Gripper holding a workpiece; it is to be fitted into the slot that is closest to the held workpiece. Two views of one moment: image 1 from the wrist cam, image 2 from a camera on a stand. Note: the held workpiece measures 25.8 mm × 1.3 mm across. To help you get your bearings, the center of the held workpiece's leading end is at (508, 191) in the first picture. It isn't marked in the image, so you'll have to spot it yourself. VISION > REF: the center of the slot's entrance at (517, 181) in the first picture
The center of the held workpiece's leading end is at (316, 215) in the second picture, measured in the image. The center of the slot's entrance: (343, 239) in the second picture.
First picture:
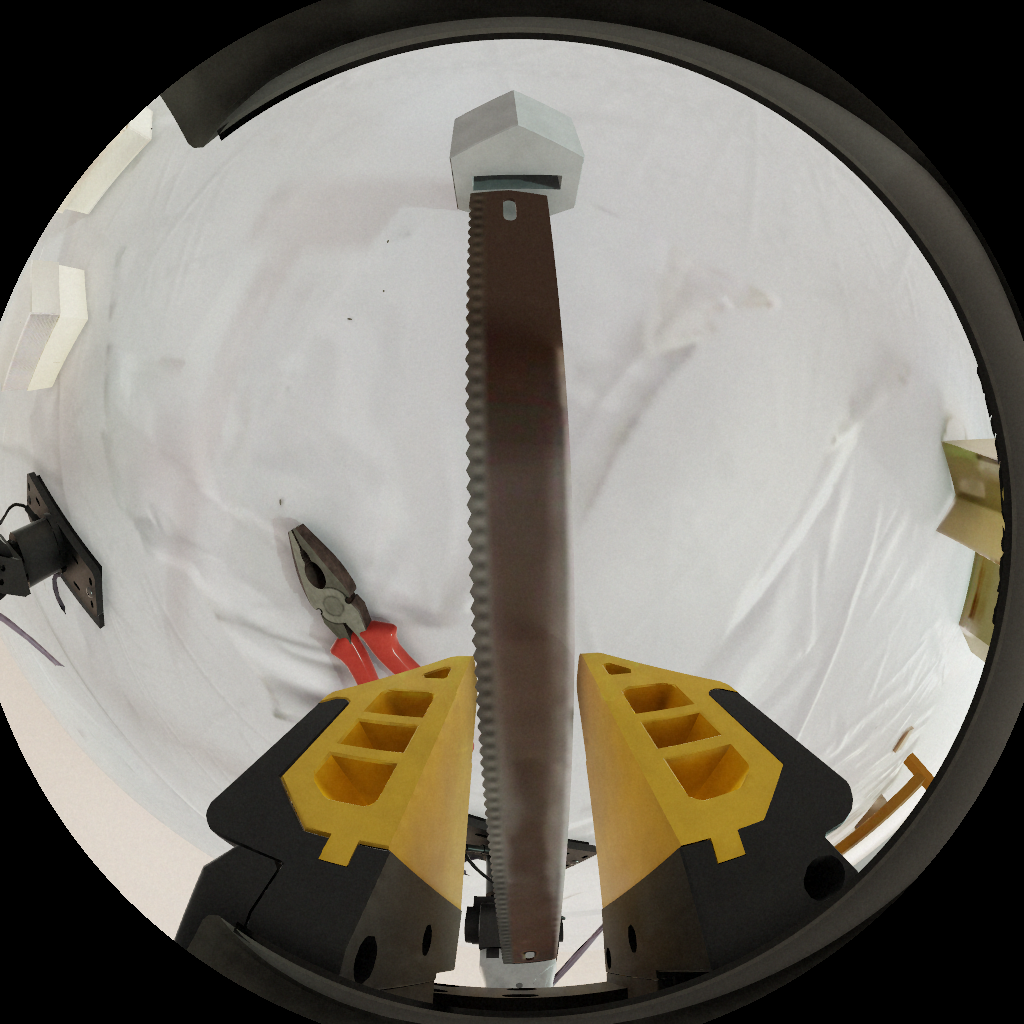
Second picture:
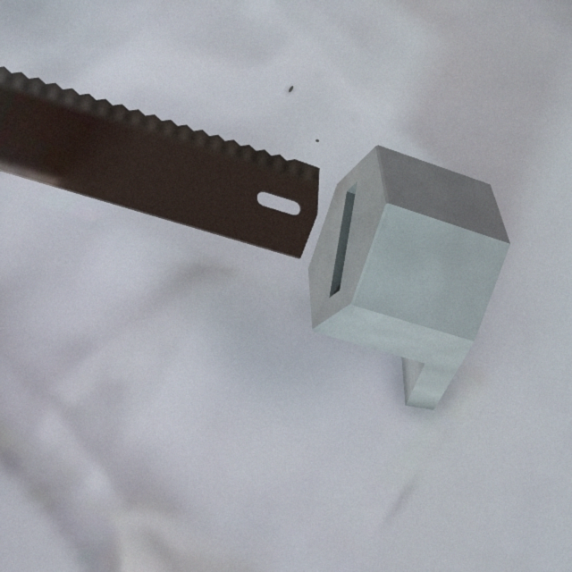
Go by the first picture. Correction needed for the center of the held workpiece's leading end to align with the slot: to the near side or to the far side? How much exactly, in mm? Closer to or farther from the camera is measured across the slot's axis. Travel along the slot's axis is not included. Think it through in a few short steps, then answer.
The first picture: leading end at (508, 191), slot at (517, 181)
The second picture: leading end at (316, 215), slot at (343, 239)
Let g be the gap along the axis, d the offset away from the first picture's camera, and s the offset to the right in the first picture
s ≈ -3.1 mm
In the first picture it looks 3.4 mm out along the axis: 0.58 g + 0.81 d + 0.01 s = 3.4
In the second picture it looks 8.5 mm out along the axis: 0.95 g + 0.27 d - 0.15 s = 8.5
Solving: g = 9.1 mm, d = -2.3 mm
Final answer: far side, 2.3 mm

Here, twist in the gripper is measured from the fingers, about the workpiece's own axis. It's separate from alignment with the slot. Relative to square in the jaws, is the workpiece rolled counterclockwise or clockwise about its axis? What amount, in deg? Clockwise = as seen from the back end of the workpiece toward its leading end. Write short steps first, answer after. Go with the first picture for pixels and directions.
Across its leading end, its midline runs from (480, 191) to (537, 192)
Square in the fingers, that would run from (480, 192) to (537, 190)
So it's rolled about 5° clockwise
Final answer: clockwise, 5 degrees

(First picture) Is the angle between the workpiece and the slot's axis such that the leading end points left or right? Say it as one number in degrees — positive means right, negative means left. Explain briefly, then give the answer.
Leading end at (508, 191)
50 mm back along its center line: (513, 303)
If it were straight, that would be at (515, 297)
The difference has a component of 2.3 px left
At about 3.67 px/mm, that's 2.3 / 3.67 = 0.6 mm
Its back end leans asin(0.6 / 50) = 1° that way, so its leading end points right
Final answer: 1

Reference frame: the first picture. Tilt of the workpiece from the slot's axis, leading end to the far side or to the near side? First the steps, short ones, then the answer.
Leading end at (508, 191)
50 mm back along its center line: (513, 303)
If it were straight, that would be at (515, 297)
The difference has a component of 5.1 px to the far side
At about 2.07 px/mm, that's 5.1 / 2.07 = 2.5 mm
Its back end leans asin(2.5 / 50) = 3° that way, so its leading end points to the near side
Final answer: near side

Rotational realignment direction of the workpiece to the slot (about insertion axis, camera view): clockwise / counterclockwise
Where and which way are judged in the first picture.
counterclockwise

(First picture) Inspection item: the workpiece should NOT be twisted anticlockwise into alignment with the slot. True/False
False

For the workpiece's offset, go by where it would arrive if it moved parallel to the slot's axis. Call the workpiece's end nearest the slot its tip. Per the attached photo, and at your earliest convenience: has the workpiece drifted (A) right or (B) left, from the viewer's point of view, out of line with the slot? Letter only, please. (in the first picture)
B

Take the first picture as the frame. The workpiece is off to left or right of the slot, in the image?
Left
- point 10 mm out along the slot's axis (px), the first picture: (518, 197)
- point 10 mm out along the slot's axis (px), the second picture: (308, 227)
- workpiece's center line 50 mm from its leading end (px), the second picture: (129, 157)
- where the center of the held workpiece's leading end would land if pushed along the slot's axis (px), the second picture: (348, 225)
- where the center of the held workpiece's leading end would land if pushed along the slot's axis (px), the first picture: (507, 177)
